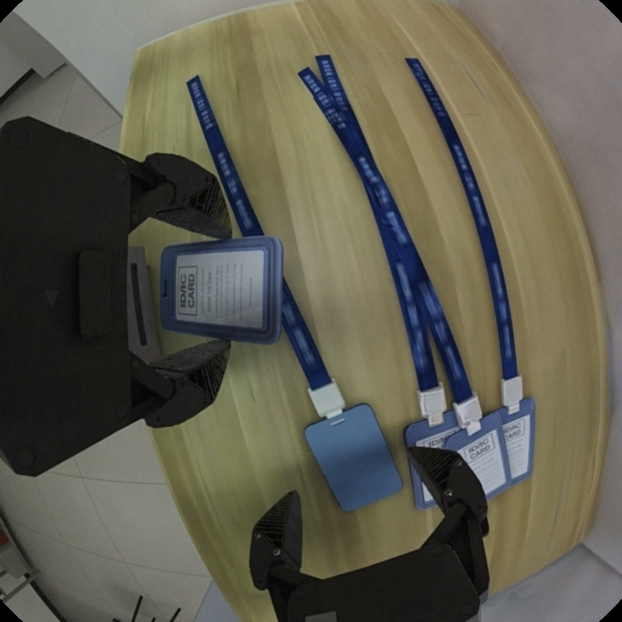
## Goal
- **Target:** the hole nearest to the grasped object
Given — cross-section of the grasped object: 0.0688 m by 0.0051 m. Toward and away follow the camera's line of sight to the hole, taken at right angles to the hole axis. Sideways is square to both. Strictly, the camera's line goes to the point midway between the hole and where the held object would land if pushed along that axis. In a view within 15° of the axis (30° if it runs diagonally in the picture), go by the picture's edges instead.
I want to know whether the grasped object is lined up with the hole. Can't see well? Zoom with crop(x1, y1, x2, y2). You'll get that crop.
crop(50, 120, 320, 390)
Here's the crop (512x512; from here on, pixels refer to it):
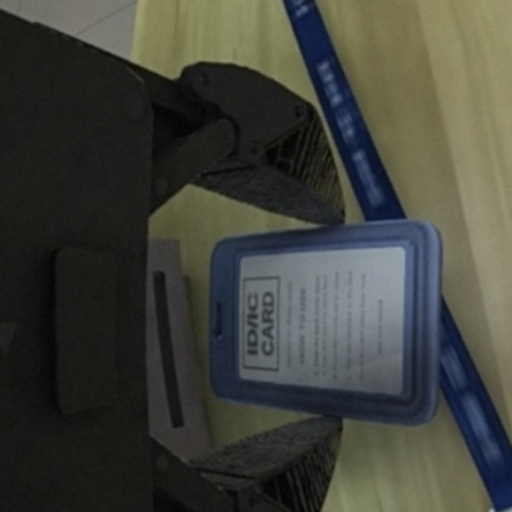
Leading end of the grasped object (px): (211, 319)
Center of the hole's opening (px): (166, 347)
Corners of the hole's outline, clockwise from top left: (152, 270), (164, 270), (185, 427), (172, 429)
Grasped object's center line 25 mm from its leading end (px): (250, 319)
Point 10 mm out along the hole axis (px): (174, 342)
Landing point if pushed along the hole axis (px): (197, 327)
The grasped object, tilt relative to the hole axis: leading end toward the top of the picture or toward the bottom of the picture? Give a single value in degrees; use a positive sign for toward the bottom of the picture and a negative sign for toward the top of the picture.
-20
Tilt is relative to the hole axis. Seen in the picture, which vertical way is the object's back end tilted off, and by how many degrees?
Down, 20°
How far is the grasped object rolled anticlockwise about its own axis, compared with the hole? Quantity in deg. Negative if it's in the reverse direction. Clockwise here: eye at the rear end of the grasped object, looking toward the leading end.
1
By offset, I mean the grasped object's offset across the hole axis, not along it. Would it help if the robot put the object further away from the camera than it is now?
No
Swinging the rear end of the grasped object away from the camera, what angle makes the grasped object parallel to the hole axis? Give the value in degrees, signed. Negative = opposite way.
-5
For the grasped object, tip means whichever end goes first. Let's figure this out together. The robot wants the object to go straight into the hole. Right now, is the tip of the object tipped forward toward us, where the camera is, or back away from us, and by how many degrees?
Forward toward us, 5 degrees.
